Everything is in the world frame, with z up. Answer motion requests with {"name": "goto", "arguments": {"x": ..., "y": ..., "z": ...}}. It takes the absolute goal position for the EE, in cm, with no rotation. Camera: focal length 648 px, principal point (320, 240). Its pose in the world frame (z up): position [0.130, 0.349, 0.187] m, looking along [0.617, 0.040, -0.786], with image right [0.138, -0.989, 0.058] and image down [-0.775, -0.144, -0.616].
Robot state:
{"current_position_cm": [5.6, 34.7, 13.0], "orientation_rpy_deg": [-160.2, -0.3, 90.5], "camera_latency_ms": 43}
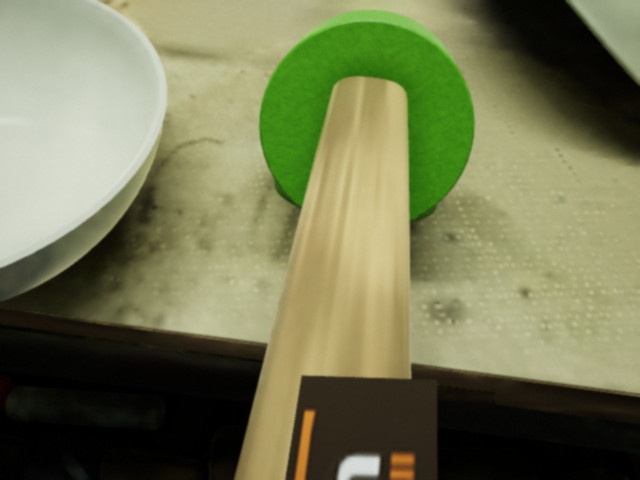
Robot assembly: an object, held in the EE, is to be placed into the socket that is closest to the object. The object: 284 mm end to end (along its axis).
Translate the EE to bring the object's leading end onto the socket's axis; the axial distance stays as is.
{"name": "goto", "arguments": {"x": 5.2, "y": 34.7, "z": 12.1}}
